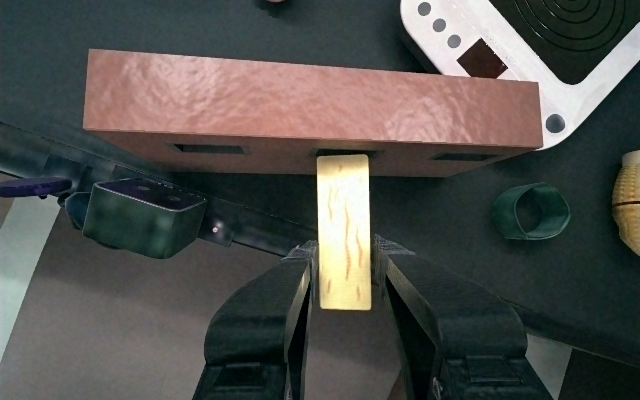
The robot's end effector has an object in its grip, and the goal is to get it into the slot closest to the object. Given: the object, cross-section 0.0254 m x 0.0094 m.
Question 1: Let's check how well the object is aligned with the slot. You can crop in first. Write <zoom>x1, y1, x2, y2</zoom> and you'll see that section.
<zoom>230, 110, 480, 360</zoom>
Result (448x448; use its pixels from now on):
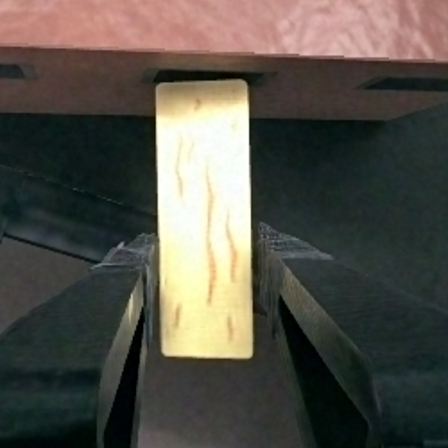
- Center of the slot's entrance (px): [207, 78]
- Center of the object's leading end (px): [201, 83]
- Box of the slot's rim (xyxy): [152, 69, 265, 85]
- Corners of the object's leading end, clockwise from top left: [155, 82], [247, 78], [246, 83], [159, 87]
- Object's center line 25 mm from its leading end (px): [203, 172]
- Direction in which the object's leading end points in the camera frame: [-0.02, -1.00, 0.01]
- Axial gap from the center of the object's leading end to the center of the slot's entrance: 1.3 mm
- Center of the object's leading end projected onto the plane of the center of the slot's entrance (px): [201, 78]
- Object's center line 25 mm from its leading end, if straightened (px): [202, 171]
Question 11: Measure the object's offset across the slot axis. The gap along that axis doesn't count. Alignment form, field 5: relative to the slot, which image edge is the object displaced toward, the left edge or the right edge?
Left edge
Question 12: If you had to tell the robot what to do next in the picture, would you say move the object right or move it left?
I'd say move it right.
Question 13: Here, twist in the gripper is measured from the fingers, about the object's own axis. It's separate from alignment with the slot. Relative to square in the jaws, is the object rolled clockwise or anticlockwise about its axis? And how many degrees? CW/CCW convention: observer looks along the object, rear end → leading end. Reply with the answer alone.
6° anticlockwise
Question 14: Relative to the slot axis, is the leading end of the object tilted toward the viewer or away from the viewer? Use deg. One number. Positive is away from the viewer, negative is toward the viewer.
-5
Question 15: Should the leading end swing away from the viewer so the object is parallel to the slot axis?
Yes
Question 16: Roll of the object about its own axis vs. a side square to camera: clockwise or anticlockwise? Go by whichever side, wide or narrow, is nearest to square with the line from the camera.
Anticlockwise
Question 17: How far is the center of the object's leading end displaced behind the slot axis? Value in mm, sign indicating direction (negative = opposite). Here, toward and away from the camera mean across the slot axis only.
0.2
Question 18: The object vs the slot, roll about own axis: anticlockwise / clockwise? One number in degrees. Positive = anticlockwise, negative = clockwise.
16
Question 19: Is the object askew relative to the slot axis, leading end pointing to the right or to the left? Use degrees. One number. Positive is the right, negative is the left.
0
